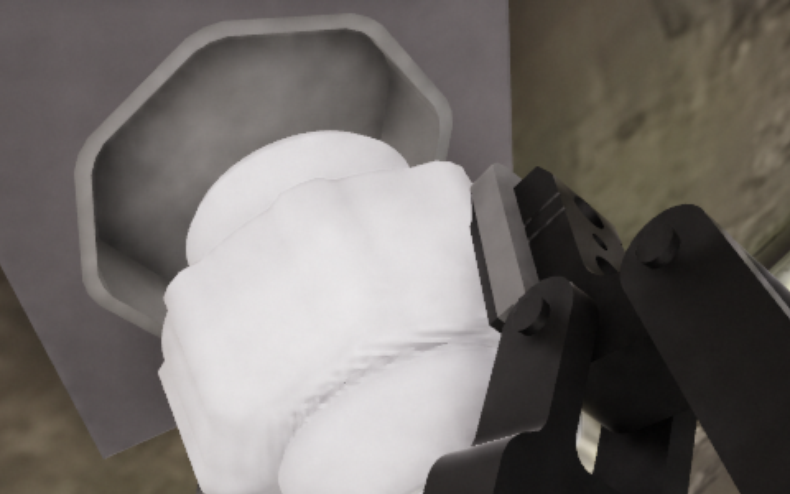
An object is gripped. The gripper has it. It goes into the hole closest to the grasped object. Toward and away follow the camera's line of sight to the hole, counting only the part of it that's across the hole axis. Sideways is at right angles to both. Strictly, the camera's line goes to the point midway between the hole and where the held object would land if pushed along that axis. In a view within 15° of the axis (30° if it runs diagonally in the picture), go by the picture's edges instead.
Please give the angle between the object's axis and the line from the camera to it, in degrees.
52°
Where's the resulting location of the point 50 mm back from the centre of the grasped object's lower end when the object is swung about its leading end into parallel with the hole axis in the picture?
(426, 394)
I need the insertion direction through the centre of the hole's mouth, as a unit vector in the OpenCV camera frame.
[-0.49, -0.62, 0.61]
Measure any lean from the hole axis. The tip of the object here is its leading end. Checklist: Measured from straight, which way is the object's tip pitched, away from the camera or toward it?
The tip is pitched 10° toward the camera.
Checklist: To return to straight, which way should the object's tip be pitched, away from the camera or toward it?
The tip should be pitched 10° away from the camera.
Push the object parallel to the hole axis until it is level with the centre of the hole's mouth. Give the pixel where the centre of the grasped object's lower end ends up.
(285, 194)
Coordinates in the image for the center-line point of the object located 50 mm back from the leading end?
(410, 438)
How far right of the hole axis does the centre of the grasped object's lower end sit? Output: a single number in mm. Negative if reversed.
1.8
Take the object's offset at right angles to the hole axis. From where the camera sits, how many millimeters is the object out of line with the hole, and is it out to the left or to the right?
1.8 mm, to the right
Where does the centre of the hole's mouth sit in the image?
(277, 199)
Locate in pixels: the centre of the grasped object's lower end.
(298, 212)
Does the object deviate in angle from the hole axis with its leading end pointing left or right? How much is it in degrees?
right, 7°
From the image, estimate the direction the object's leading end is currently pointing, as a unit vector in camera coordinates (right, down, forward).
[-0.43, -0.77, 0.47]
